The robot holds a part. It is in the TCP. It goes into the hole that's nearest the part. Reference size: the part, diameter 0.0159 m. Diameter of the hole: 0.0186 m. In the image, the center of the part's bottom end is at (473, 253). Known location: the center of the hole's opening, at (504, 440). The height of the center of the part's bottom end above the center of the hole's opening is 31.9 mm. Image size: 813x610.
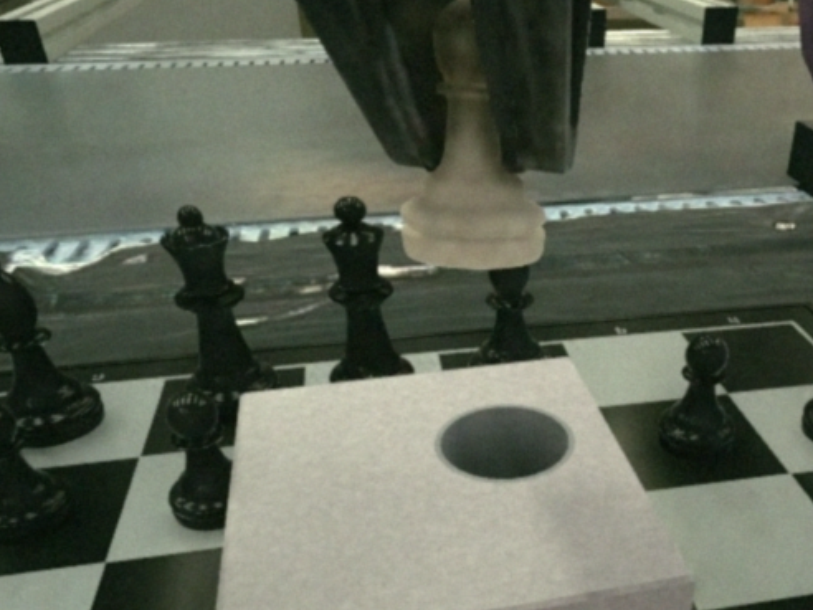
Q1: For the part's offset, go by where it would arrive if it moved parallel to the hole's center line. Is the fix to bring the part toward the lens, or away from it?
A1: Away from the lens, 9.5 mm.
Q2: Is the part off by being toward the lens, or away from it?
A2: Toward the lens, 9.5 mm.
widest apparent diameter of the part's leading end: 139 px
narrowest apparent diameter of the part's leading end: 29 px
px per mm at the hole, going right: 6.9
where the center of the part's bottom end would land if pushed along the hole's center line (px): (484, 480)
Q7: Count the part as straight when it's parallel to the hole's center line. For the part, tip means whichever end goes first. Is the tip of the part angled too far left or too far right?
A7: Too far left
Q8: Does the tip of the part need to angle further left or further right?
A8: Further right
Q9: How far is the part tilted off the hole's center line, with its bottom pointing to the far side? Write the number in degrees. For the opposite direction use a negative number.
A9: -10
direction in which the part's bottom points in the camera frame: [-0.04, 0.90, 0.44]
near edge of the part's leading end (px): (473, 269)
